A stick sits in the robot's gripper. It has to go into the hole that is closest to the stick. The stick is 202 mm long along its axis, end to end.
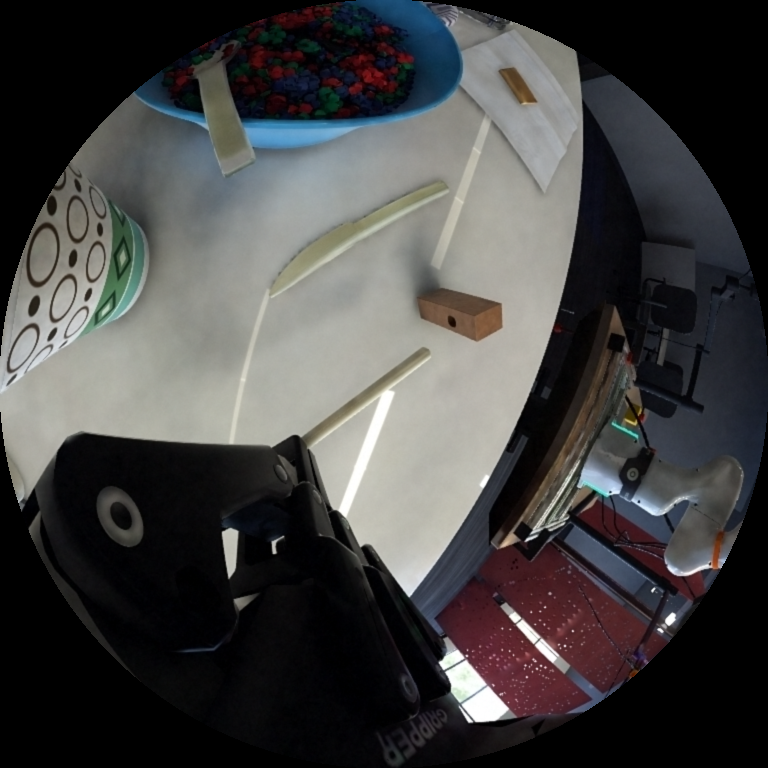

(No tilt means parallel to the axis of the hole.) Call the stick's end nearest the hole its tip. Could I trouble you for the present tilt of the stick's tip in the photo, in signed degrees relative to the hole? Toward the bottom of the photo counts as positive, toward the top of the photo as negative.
-8°

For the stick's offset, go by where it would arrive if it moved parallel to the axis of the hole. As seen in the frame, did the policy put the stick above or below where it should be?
Below

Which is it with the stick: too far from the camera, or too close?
Too close to the camera, 7 mm.

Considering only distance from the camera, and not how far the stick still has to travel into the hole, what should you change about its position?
Move it farther from the camera

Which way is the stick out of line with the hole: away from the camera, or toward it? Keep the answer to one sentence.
It is out of line toward the camera.

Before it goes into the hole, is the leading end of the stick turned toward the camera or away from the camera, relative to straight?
away

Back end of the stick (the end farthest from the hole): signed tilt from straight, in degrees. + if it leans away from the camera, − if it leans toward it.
-4°

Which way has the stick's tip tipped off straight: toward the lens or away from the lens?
Away from the lens, by 4°.
